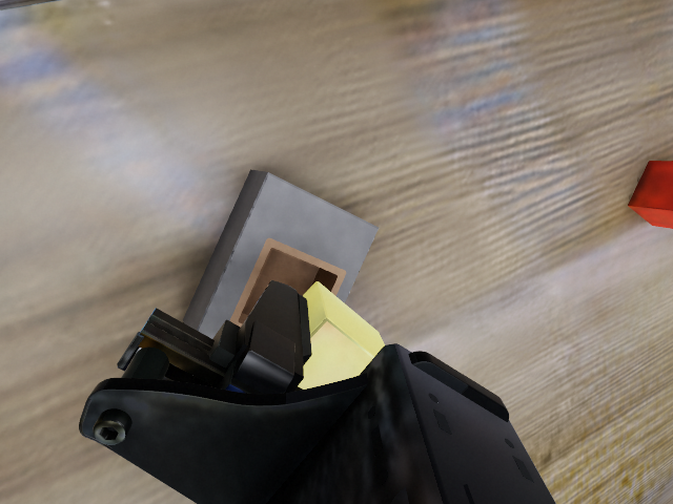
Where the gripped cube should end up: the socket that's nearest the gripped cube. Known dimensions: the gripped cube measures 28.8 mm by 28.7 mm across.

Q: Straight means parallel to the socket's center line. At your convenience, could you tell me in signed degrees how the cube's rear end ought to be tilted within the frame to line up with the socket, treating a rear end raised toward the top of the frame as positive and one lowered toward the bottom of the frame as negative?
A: +3°
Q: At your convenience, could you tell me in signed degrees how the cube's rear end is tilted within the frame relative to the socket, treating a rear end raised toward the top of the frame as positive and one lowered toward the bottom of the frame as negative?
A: -3°
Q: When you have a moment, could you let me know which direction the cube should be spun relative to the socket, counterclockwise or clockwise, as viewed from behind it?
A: Counterclockwise
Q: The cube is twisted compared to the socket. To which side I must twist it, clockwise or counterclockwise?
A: Counterclockwise
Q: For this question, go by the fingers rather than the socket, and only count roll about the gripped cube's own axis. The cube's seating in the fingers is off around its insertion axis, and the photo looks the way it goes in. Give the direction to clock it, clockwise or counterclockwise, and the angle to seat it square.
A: counterclockwise, 8°
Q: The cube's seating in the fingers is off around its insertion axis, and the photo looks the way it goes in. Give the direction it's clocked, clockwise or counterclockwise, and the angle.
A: clockwise, 8°
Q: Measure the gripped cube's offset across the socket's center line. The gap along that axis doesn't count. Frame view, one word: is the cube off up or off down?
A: down
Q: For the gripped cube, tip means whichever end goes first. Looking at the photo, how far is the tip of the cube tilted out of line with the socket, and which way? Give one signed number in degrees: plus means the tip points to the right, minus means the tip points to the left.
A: 17°
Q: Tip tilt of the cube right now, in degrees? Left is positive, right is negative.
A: -17°
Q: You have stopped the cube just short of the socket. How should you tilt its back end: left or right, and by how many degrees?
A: Right, 17°
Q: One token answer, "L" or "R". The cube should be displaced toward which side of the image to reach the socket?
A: L
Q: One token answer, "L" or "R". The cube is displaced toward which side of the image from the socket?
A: R
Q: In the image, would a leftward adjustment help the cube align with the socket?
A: Yes
